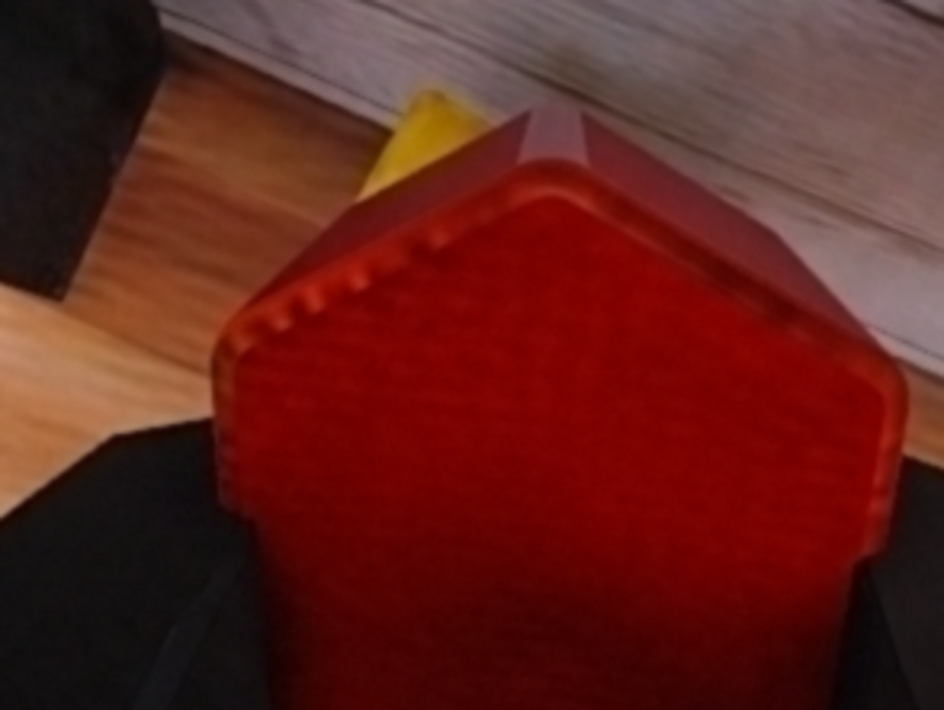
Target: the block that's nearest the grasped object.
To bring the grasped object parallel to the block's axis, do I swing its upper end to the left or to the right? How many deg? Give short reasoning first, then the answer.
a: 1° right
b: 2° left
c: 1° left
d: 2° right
Bottom at [553, 358]
30 mm back along its center line: [550, 482]
If it were straight, that would be at [565, 334]
The difference has a component of 14.0 px to the left
At about 15.83 px/mm, that's 14.0 / 15.83 = 0.9 mm
Its upper end leans asin(0.9 / 30) = 2° that way, so its bottom points to the right
Final answer: d
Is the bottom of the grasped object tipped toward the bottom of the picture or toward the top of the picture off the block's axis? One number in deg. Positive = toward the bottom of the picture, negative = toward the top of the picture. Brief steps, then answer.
Bottom at [553, 358]
30 mm back along its center line: [550, 482]
If it were straight, that would be at [565, 334]
The difference has a component of 147.4 px toward the bottom of the picture
At about 15.93 px/mm, that's 147.4 / 15.93 = 9.3 mm
Its upper end leans asin(9.3 / 30) = 18° that way, so its bottom points toward the top of the picture
Final answer: -18
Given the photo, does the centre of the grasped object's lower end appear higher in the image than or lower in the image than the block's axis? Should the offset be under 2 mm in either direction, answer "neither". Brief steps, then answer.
Bottom at [553, 358], block at [477, 301]
Gap along the axis ≈ 6.9 mm
Pushed straight on, it lands at [551, 362]
Its miss has a component of 61.5 px toward the bottom of the picture
Scale that way ≈ 11.03 px/mm
Offset = 61.5 / 11.03 = 5.6 mm
Final answer: Lower
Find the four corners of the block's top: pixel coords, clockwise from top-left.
[421, 80], [690, 239], [532, 514], [266, 362]
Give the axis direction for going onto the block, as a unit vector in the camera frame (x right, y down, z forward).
[0.00, -0.10, 1.00]
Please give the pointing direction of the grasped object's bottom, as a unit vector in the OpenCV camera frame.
[0.03, -0.40, 0.92]
